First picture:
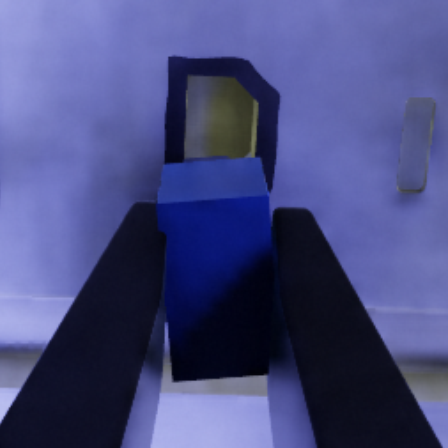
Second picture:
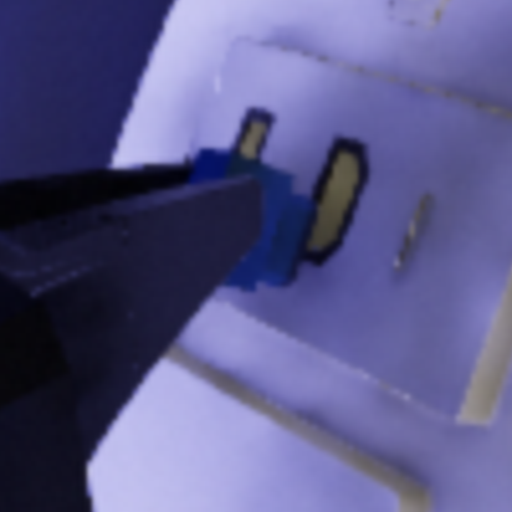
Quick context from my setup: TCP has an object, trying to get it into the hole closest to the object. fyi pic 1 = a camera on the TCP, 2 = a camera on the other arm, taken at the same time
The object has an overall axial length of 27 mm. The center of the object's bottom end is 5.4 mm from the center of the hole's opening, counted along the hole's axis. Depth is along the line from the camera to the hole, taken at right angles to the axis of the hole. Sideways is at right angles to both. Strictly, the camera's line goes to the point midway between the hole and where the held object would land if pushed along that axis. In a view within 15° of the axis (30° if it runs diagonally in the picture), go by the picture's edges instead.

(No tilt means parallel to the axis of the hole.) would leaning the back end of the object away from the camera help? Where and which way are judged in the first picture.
yes

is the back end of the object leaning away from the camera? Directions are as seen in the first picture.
no

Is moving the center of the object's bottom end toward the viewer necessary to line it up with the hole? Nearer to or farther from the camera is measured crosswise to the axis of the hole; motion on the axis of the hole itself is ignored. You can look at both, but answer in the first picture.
yes

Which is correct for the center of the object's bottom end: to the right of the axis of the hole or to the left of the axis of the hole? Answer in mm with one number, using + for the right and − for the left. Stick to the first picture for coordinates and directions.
-1

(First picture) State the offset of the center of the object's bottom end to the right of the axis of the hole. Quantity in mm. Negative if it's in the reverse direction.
-1
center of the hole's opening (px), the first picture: (220, 140)
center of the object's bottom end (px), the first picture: (217, 214)
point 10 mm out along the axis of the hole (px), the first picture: (221, 166)
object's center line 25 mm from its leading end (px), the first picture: (219, 284)
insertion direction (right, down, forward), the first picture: [-0.03, -0.30, 0.95]
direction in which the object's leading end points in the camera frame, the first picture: [-0.03, -0.21, 0.98]
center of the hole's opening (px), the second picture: (332, 202)
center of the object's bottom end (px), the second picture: (295, 244)
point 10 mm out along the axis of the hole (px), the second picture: (295, 193)
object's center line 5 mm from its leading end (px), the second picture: (277, 237)
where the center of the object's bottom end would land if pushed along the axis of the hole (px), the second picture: (315, 248)
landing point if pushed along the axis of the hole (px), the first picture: (217, 199)
